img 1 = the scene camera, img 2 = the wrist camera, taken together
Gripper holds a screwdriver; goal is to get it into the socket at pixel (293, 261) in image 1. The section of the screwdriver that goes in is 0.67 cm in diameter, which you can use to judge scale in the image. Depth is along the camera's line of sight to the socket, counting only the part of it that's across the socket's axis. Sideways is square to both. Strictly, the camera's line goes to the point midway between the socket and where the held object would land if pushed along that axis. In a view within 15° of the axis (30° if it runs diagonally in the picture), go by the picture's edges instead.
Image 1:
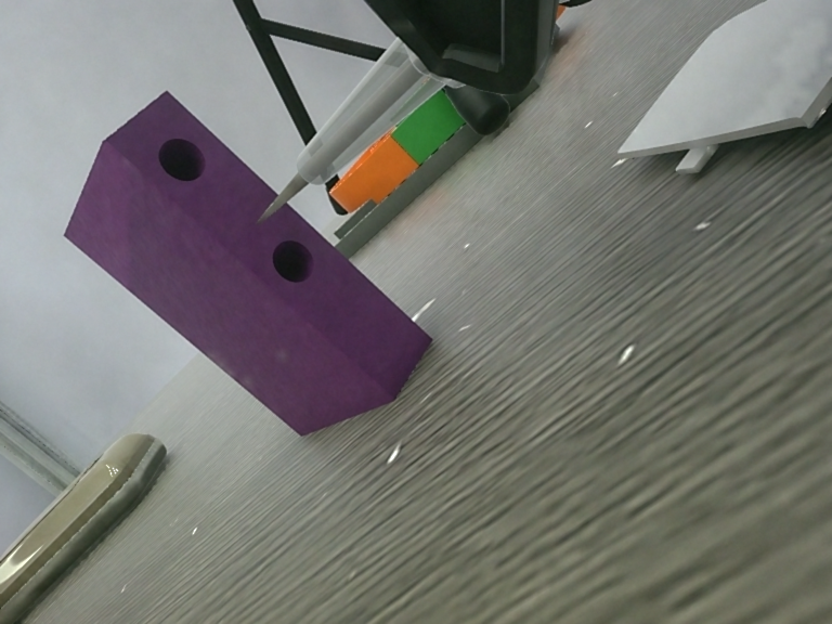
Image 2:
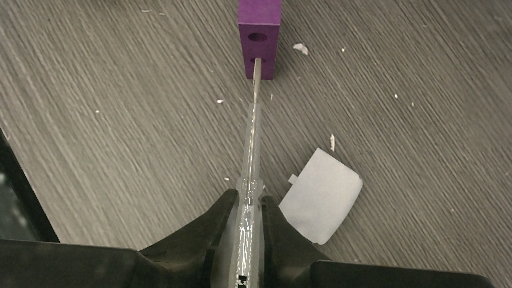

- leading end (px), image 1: (261, 219)
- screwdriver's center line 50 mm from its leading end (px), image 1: (398, 84)
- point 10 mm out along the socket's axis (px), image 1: (315, 242)
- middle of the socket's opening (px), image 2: (258, 60)
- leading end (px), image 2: (258, 58)
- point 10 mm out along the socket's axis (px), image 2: (257, 79)
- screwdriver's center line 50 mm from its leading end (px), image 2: (251, 159)
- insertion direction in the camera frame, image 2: [0.04, -0.99, 0.09]
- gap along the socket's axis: 2.7 mm
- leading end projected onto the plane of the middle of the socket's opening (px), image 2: (258, 53)
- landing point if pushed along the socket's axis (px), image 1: (256, 225)

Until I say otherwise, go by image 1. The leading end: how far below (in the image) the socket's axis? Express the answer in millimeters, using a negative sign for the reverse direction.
-9.8

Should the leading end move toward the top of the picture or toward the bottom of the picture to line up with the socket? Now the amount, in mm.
down, 9.8 mm

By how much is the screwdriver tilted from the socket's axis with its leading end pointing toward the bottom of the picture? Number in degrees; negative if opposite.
-1

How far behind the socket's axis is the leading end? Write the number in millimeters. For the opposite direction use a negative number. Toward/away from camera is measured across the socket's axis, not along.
-0.3

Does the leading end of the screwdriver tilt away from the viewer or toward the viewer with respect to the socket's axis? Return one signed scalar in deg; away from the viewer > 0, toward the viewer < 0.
1

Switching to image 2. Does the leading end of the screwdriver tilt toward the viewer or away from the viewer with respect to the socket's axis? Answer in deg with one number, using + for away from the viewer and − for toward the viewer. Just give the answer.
-1

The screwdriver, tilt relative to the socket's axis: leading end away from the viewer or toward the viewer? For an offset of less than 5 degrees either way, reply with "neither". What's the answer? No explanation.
neither
